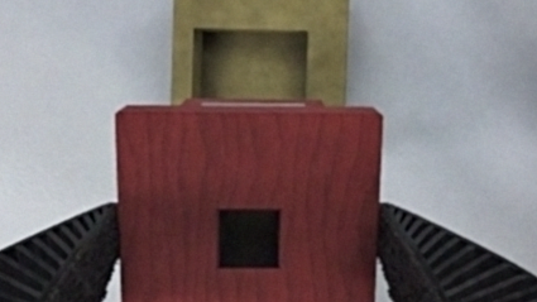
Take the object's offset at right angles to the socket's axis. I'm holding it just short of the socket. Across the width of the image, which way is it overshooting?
To the right.
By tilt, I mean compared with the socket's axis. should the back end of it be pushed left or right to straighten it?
left
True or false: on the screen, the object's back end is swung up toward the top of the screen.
False
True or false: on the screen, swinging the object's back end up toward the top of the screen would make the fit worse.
False
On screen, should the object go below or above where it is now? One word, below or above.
above
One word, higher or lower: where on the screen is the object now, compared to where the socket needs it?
lower
